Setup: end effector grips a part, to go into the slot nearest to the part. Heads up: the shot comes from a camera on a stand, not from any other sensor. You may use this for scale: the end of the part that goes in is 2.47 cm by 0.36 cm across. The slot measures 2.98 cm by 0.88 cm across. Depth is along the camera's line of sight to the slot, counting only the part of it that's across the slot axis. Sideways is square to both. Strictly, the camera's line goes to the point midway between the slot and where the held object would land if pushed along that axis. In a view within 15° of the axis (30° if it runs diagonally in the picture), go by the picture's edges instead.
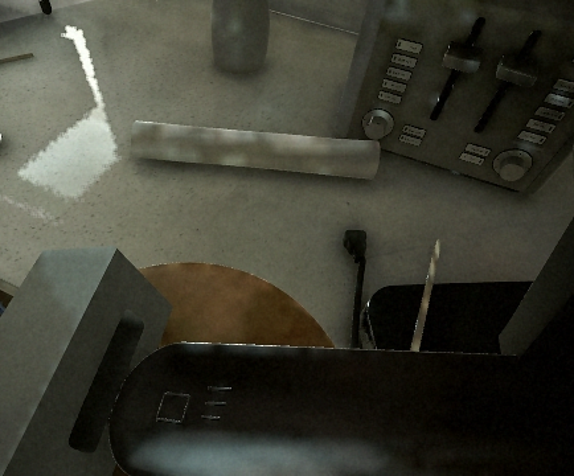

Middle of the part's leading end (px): [120, 401]
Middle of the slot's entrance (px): [110, 376]
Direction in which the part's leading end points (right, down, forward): [-0.87, 0.13, 0.48]
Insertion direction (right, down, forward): [-0.92, 0.06, 0.39]
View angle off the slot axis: 49 degrees
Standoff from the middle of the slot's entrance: 6 mm
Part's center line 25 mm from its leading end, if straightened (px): [231, 415]
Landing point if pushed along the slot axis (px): [97, 398]
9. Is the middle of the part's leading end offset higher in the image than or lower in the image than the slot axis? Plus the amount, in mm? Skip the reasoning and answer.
5 mm lower
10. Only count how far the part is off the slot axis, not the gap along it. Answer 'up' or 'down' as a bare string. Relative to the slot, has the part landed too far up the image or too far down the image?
down
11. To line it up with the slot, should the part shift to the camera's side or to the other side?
the other side
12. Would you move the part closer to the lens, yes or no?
No
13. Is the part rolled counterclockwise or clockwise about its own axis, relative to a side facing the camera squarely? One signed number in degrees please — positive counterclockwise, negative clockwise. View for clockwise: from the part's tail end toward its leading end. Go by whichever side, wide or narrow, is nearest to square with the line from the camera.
-14
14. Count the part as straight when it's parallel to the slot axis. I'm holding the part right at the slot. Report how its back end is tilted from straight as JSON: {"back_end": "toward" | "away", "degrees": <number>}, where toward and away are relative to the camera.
{"back_end": "toward", "degrees": 7}
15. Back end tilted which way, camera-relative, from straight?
Toward the camera.
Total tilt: 7 degrees
